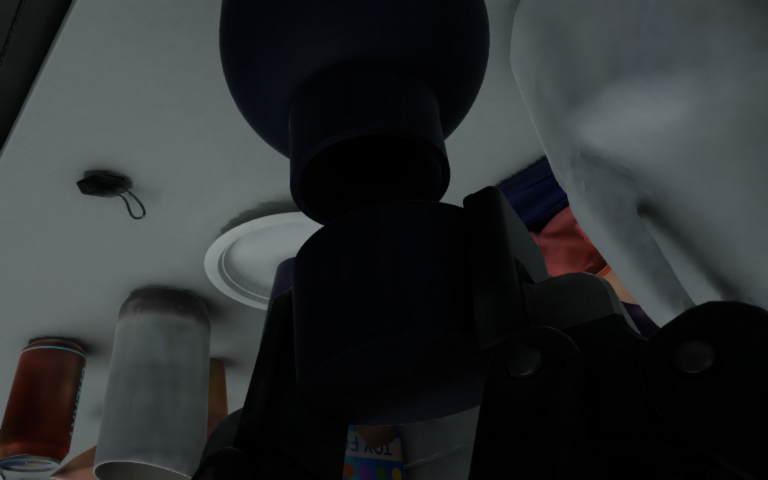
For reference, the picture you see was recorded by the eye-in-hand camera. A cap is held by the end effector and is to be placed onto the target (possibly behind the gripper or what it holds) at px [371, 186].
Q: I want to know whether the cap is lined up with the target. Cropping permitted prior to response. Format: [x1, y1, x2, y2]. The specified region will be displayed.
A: [170, 0, 580, 410]
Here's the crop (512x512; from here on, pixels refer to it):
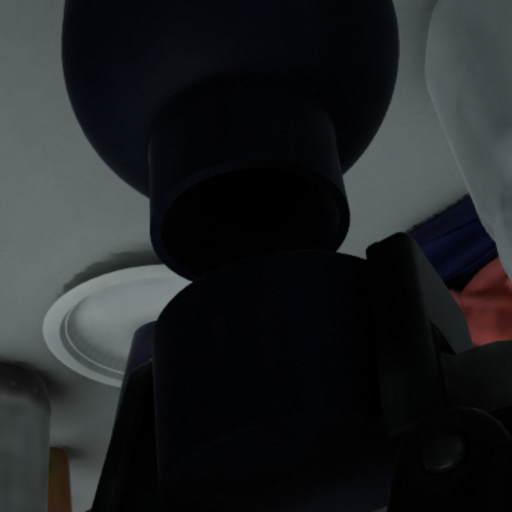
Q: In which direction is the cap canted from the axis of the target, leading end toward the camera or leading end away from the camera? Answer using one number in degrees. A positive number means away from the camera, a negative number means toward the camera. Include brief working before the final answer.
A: Leading end at (281, 330)
20 mm back along its center line: (300, 442)
If it were straight, that would be at (296, 444)
The difference has a component of 1.5 px toward the camera
At about 2.6 px/mm, that's 1.5 / 2.6 = 0.6 mm
Its rear end leans asin(0.6 / 20) = 2° that way, so its leading end points away from the camera
Final answer: 2
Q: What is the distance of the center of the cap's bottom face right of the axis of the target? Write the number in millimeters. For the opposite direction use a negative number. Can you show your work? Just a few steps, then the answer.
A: Leading end at (281, 330), target at (251, 232)
Gap along the axis ≈ 21.9 mm
Pushed straight on, it lands at (267, 228)
Its miss has a component of 17.2 px right
Scale that way ≈ 5.5 px/mm
Offset = 17.2 / 5.5 = 3.1 mm
Final answer: 3.1
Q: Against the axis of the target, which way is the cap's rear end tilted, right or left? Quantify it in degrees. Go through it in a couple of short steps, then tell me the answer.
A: Leading end at (281, 330)
20 mm back along its center line: (300, 442)
If it were straight, that would be at (296, 444)
The difference has a component of 4.9 px right
At about 6.72 px/mm, that's 4.9 / 6.72 = 0.7 mm
Its rear end leans asin(0.7 / 20) = 2° that way, so its leading end points left
Final answer: 2° right
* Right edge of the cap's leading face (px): (409, 311)
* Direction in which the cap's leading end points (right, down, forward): [-0.13, -0.80, 0.58]
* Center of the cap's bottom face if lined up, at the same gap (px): (262, 335)
